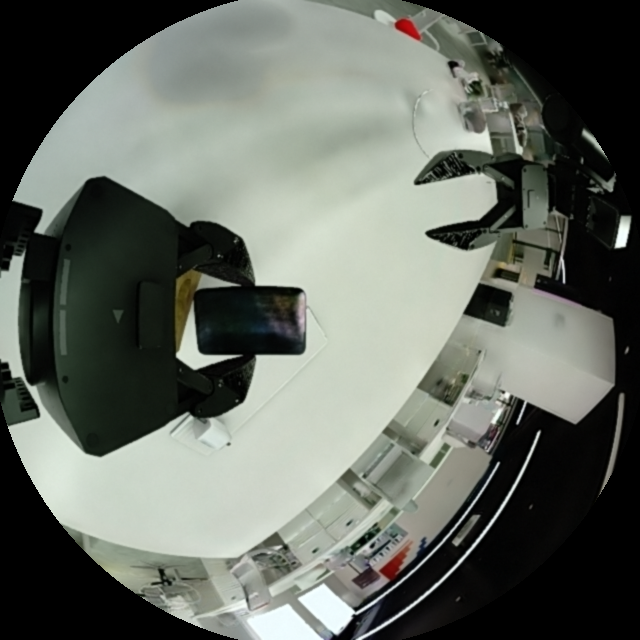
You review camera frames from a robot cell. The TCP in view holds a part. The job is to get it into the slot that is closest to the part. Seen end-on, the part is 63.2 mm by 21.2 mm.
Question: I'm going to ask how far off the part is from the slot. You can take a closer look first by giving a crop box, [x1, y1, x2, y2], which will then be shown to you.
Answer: [110, 240, 310, 440]
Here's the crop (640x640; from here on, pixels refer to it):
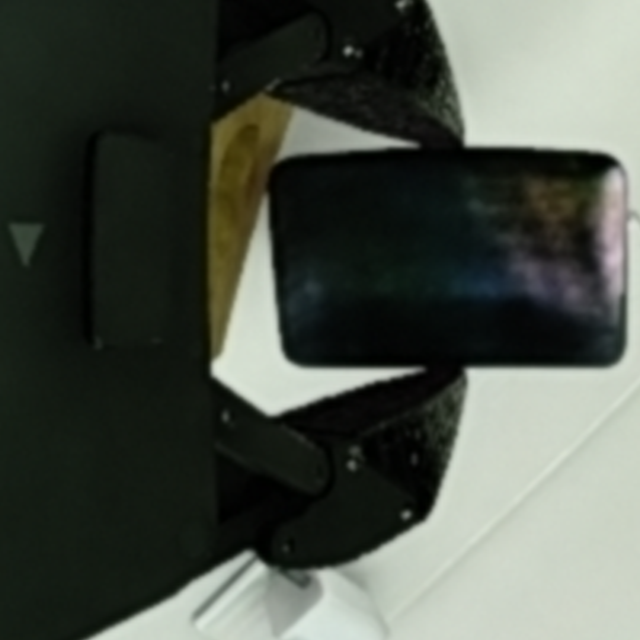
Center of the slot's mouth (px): (214, 240)
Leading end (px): (275, 259)
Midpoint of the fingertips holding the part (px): (458, 258)
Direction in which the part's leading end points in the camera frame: [-0.99, 0.00, -0.13]
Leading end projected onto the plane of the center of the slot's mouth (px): (230, 241)
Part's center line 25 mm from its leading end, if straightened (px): (351, 288)
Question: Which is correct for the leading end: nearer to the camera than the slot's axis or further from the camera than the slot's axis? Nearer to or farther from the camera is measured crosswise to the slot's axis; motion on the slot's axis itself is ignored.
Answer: Further
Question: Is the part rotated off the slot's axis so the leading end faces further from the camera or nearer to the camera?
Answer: Further
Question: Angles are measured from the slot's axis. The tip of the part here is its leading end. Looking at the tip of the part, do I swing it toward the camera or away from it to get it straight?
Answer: Toward
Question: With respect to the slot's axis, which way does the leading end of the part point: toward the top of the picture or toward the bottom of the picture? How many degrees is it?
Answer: 18.8° down
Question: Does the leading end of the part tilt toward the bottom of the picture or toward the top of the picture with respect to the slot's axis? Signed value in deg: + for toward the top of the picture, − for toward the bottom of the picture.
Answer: -18.8
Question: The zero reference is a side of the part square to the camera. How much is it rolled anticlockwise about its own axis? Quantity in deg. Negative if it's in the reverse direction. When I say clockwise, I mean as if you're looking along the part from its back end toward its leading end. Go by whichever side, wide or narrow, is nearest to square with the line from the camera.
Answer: 10.1
